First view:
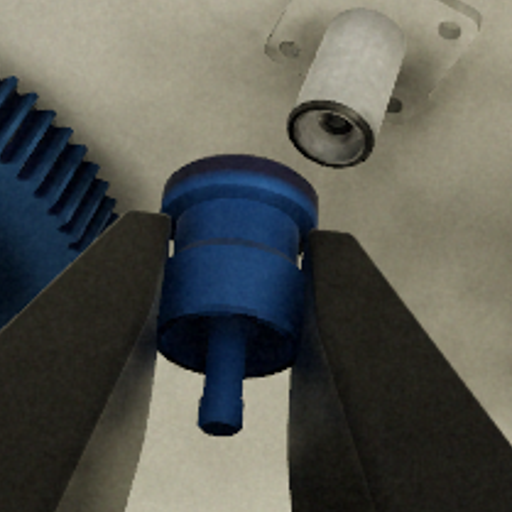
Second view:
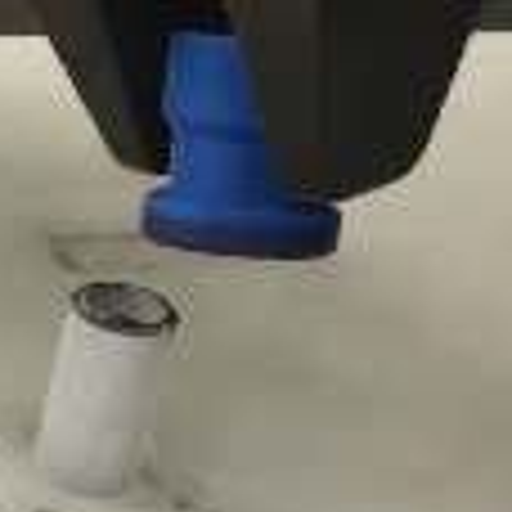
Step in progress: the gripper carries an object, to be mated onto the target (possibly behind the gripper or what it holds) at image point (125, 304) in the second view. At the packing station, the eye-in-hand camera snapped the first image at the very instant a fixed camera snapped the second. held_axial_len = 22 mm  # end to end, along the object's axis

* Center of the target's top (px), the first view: (328, 137)
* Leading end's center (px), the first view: (241, 196)
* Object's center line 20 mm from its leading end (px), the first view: (221, 403)
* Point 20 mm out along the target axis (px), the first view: (263, 305)
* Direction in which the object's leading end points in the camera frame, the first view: [0.08, -0.78, 0.62]
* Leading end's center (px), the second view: (236, 244)
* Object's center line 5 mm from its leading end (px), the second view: (246, 176)
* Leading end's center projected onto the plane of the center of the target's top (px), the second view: (213, 329)
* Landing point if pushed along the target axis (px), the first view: (264, 145)
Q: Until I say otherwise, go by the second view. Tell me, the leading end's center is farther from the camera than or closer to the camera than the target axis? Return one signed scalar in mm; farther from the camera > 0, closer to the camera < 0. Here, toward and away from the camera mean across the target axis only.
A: -1.0
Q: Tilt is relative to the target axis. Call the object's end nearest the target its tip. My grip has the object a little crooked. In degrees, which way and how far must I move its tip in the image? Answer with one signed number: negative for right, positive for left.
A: 7°
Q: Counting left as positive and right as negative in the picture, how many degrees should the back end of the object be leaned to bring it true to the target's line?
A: -7°
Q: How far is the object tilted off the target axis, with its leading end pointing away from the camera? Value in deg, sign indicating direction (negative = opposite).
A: -14
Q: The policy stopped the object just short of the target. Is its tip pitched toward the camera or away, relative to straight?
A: Its tip is pitched toward the camera.
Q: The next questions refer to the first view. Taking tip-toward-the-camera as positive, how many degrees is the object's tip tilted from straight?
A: 5 degrees
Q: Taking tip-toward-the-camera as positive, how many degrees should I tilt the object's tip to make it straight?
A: -5 degrees
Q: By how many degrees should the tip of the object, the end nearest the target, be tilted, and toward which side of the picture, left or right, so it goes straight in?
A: 15° to the right
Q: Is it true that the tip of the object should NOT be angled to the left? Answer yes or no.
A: yes
